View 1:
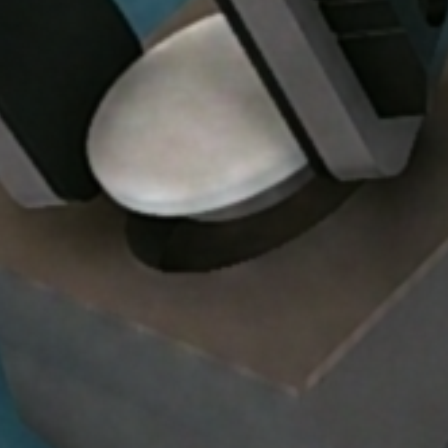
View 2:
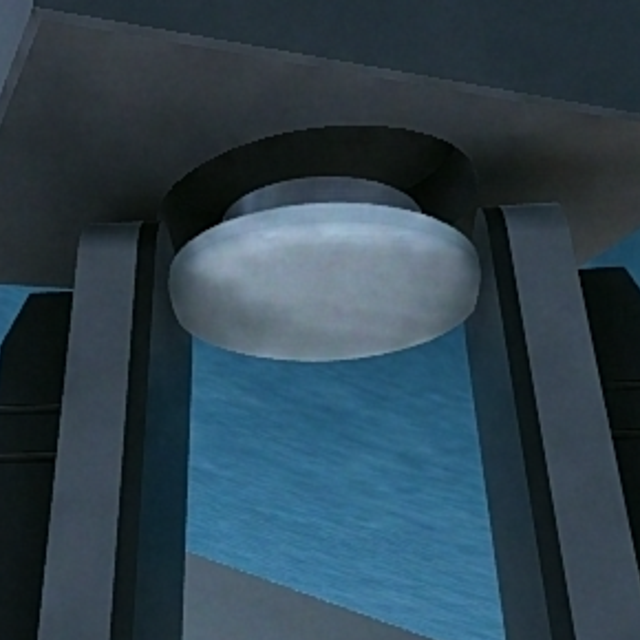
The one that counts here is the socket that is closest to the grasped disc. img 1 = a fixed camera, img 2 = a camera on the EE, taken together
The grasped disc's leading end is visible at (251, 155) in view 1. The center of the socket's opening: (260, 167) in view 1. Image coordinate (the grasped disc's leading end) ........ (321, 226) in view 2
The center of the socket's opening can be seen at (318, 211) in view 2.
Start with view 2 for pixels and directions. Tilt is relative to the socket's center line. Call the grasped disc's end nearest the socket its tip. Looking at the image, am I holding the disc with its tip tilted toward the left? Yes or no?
No
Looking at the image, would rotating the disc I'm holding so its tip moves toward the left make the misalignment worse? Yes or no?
No
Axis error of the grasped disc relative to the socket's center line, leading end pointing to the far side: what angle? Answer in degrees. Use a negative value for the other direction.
1.7
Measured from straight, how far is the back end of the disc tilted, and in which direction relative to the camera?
1.7°, toward the camera
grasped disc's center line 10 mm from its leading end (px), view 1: (212, 79)
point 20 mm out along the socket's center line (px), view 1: (165, 13)
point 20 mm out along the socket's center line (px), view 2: (348, 411)
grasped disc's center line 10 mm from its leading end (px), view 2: (326, 323)
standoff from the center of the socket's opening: 2 mm
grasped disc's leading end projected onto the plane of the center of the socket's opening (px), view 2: (319, 211)
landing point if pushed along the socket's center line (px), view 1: (259, 167)
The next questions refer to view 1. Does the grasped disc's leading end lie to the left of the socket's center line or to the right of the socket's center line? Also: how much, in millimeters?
0 mm
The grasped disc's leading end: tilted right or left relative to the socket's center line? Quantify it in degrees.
3.2 deg left
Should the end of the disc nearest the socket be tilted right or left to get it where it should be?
right
